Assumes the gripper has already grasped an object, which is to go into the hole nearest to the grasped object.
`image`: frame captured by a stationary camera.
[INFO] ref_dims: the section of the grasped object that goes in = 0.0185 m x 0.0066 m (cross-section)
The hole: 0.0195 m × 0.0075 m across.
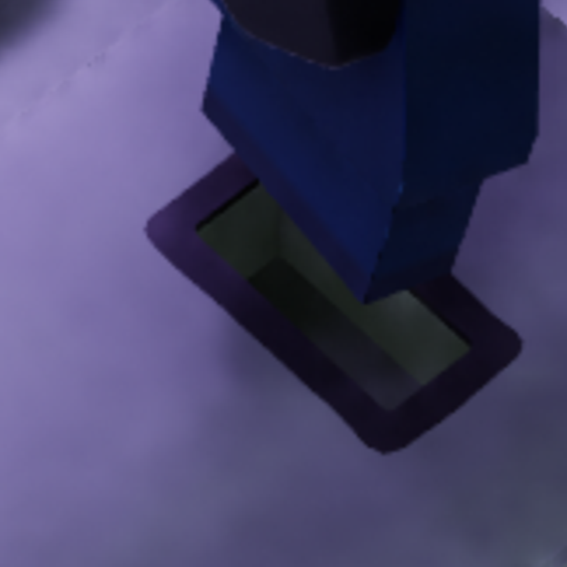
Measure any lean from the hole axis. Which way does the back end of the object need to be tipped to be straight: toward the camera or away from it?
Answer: The back end needs to be tipped toward the camera.
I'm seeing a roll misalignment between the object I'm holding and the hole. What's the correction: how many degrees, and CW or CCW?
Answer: 9° CCW
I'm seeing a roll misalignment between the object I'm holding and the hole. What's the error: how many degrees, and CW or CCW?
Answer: 9° CW
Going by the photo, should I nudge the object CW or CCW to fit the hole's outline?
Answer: Nudge it 9° CCW.
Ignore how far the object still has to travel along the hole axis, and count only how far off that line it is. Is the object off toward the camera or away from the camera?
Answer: away from the camera
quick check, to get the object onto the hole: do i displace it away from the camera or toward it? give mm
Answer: toward the camera, 1 mm
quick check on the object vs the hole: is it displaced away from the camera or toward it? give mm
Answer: away from the camera, 1 mm
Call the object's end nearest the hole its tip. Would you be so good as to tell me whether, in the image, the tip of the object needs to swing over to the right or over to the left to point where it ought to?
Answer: It needs to swing 13° over to the right.
